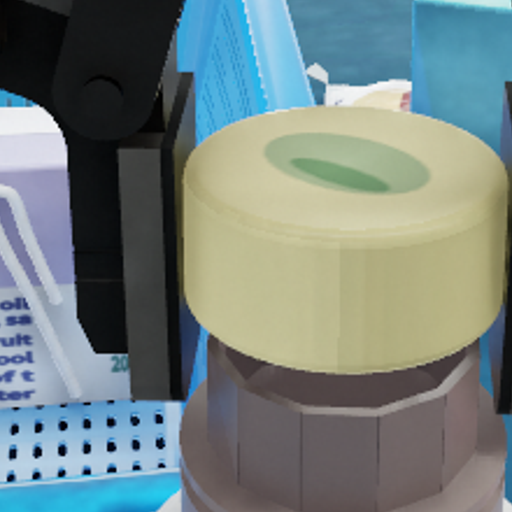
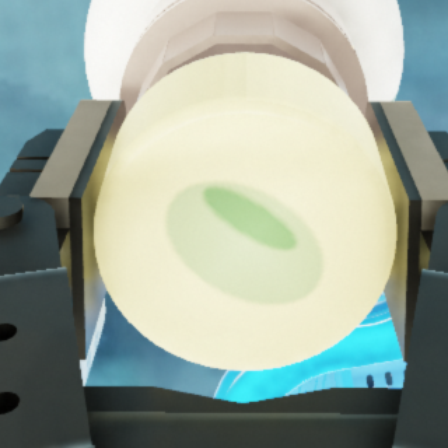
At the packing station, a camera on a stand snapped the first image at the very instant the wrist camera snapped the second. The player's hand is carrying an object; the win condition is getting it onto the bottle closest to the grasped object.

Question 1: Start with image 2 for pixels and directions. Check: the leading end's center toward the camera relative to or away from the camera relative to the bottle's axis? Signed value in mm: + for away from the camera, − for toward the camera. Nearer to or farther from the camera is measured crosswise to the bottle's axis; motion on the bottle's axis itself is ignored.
4.2
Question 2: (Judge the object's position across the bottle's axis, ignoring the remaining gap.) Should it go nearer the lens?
Yes
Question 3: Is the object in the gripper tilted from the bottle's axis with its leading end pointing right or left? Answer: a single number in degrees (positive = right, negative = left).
0
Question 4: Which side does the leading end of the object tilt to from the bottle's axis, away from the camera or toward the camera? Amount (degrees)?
Toward, 5°
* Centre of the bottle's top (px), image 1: [343, 329]
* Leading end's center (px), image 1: [343, 293]
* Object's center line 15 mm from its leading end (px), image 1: [345, 184]
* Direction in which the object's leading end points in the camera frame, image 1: [-0.01, 0.97, 0.26]
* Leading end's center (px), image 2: [245, 175]
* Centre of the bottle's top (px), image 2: [244, 142]
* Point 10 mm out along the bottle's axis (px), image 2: [244, 169]
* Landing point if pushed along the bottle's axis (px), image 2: [245, 168]
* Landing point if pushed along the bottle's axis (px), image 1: [343, 310]
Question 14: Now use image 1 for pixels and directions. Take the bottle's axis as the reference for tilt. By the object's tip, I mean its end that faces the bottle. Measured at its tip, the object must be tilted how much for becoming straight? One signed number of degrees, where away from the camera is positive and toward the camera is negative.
+5°
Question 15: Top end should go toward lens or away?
toward
